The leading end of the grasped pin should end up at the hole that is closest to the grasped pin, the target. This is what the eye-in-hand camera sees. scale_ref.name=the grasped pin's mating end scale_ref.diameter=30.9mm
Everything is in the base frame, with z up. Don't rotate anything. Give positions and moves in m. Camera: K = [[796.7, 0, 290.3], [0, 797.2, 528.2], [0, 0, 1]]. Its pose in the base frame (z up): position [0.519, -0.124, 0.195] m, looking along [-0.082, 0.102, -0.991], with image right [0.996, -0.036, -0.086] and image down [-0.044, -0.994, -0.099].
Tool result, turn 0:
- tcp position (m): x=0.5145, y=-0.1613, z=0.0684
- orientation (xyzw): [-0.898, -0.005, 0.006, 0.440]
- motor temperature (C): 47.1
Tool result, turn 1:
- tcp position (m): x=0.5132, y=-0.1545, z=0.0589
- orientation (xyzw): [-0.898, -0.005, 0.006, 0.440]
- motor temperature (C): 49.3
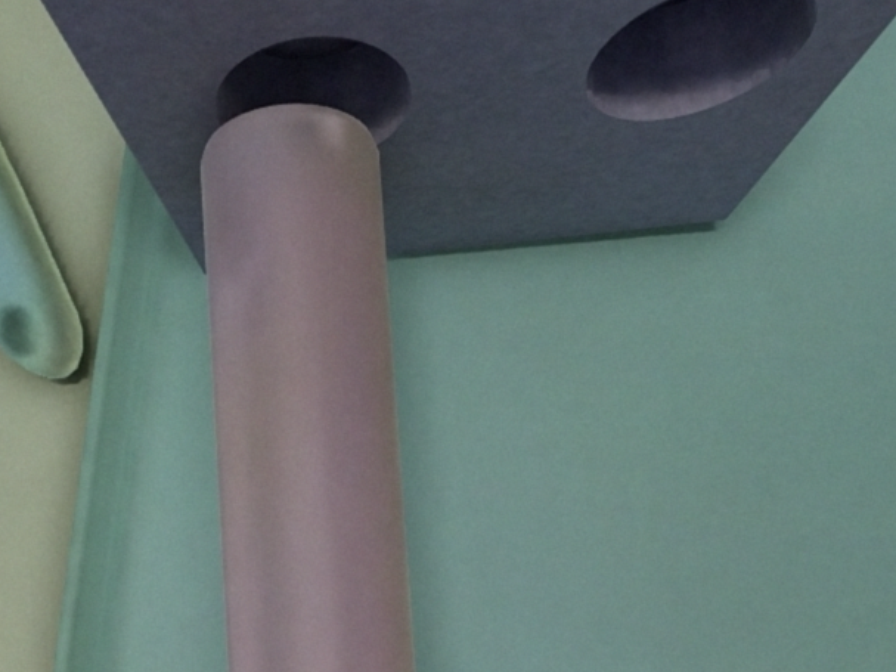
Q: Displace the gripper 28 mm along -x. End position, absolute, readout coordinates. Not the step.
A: x=0.4852, y=-0.1545, z=0.0589
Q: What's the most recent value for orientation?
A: [-0.898, -0.005, 0.006, 0.440]
